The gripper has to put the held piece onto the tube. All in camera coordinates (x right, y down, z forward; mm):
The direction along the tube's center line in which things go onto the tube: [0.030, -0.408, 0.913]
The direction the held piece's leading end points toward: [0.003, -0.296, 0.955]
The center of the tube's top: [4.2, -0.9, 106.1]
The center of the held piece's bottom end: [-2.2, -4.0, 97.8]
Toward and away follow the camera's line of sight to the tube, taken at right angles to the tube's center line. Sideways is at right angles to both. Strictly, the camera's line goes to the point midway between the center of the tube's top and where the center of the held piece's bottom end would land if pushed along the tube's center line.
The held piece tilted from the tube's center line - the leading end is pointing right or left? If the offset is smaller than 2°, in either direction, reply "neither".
neither
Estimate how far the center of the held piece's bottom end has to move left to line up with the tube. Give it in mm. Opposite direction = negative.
-6.5
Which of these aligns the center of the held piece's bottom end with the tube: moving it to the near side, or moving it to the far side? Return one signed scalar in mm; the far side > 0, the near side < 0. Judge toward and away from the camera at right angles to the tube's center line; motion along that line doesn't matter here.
6.0
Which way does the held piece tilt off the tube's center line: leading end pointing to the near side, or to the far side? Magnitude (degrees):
Far side, 7°
